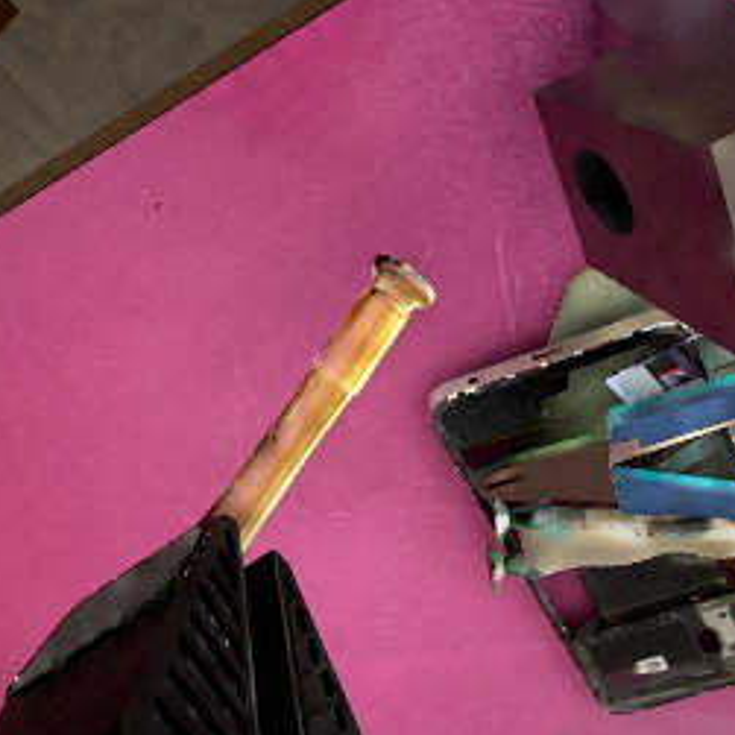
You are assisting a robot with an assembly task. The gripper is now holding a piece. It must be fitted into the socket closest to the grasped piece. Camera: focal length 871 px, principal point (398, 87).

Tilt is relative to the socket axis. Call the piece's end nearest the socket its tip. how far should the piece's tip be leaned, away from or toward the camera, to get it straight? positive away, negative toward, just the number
-8°
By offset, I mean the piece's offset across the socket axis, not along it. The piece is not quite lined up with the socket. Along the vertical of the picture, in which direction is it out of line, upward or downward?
Upward
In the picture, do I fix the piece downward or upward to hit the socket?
Fix it downward in the picture.
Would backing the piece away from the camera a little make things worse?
Yes
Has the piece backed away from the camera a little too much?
Yes
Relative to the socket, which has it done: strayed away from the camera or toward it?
away
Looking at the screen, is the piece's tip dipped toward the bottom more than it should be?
No
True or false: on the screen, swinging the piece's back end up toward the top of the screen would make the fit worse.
False
